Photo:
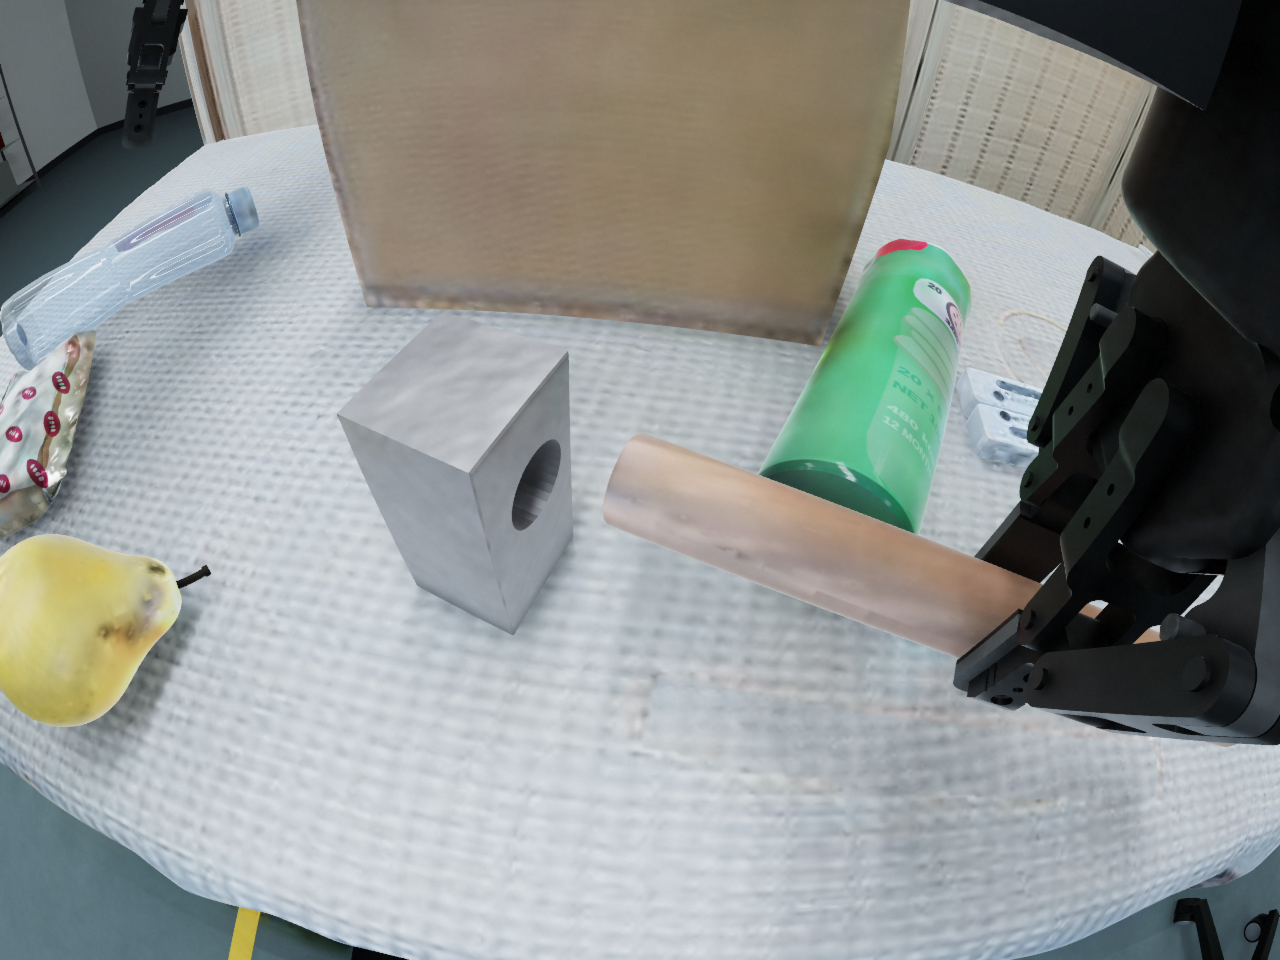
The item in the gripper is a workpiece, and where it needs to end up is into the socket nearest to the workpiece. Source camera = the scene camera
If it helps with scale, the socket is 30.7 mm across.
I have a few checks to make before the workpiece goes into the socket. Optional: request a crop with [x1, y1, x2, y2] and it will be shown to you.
[440, 190, 1000, 750]
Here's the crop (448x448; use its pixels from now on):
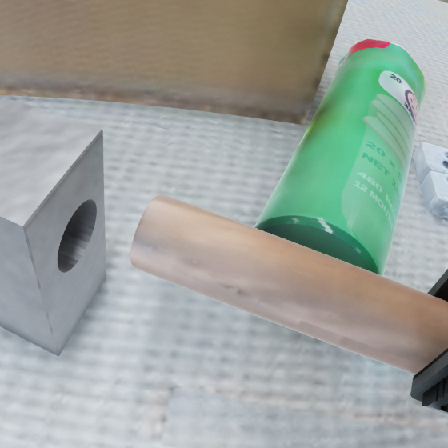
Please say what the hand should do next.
Shift the workpiece 12 mm toward the bottom of the picture. Then push it straight in.
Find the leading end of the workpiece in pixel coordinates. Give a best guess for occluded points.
(145, 229)
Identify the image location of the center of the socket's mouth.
(77, 236)
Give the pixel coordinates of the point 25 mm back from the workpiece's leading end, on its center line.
(207, 253)
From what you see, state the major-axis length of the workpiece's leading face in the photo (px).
78 px
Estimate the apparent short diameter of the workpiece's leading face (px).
19 px
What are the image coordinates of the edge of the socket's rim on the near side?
(63, 231)
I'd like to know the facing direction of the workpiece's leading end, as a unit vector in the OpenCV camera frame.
[-0.91, -0.35, 0.22]
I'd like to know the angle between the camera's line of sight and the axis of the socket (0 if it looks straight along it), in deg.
70°
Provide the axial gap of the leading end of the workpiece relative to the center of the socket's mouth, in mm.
24 mm
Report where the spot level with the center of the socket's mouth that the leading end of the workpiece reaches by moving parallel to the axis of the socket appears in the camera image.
(89, 207)
